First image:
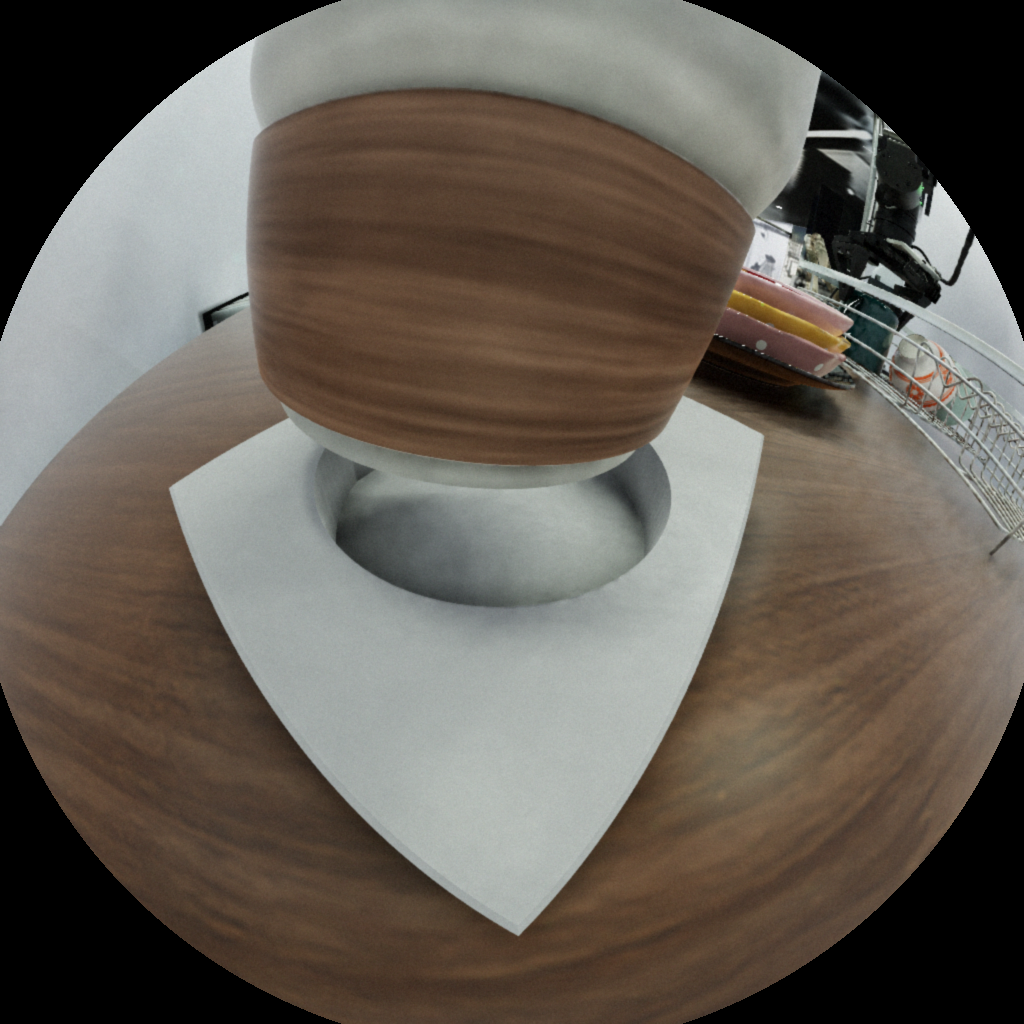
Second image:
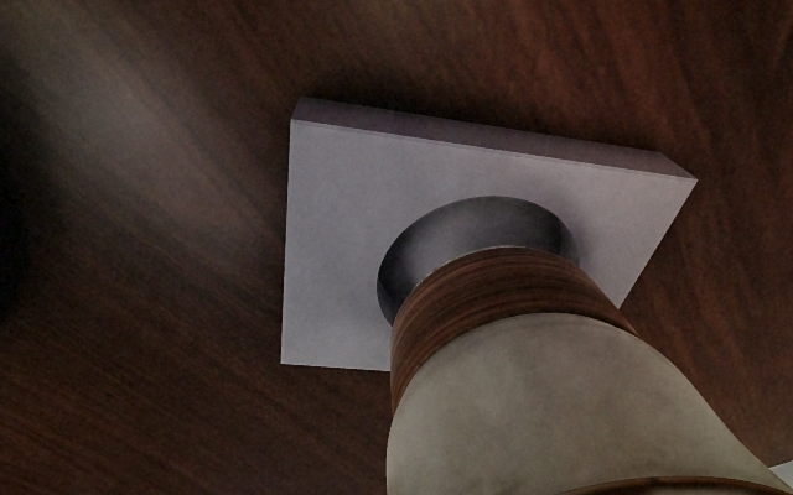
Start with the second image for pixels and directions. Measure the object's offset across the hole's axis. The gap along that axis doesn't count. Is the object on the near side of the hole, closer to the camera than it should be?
No
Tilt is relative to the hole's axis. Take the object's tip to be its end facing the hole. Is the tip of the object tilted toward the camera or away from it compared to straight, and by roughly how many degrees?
Away from the camera, 8°
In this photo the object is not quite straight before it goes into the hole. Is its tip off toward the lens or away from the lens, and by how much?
Away from the lens, 8°
